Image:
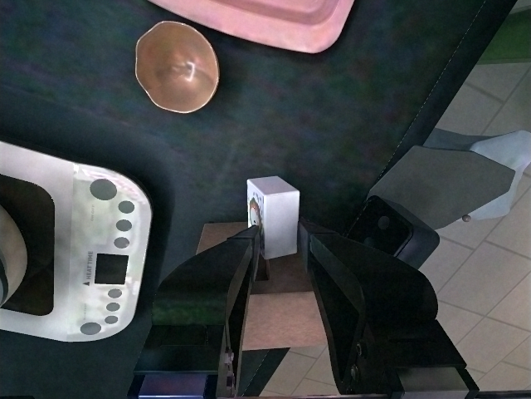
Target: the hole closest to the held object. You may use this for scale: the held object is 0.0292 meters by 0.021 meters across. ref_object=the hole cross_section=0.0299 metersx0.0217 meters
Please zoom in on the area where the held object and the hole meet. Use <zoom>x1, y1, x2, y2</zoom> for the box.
<zoom>210, 160, 390, 340</zoom>
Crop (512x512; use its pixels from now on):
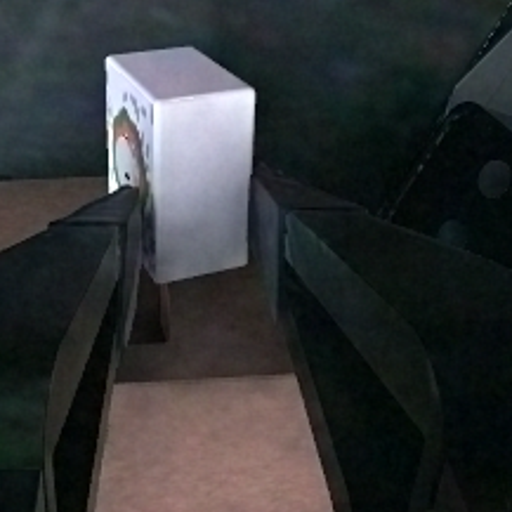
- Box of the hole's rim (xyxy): [60, 252, 174, 348]
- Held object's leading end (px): [175, 239]
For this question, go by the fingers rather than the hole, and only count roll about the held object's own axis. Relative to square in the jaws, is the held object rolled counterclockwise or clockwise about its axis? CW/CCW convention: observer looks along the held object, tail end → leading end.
Counterclockwise
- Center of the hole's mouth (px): [116, 296]
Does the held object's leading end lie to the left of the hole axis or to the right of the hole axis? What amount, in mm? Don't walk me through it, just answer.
12.4 mm right
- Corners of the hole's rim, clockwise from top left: [67, 256], [163, 252], [174, 342], [60, 348]
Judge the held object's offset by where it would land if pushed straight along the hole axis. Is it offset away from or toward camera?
Away
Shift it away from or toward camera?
Toward
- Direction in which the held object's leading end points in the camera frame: [0.00, 0.93, 0.37]
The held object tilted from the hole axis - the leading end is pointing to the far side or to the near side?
Near side
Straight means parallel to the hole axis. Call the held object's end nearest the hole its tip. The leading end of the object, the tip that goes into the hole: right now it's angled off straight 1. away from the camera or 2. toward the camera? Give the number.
2
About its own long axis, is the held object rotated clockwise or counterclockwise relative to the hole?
Counterclockwise
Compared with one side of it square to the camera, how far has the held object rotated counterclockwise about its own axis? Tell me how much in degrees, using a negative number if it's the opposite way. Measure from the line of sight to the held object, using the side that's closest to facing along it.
+22
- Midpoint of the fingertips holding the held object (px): [192, 187]
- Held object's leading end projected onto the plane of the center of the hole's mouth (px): [175, 287]
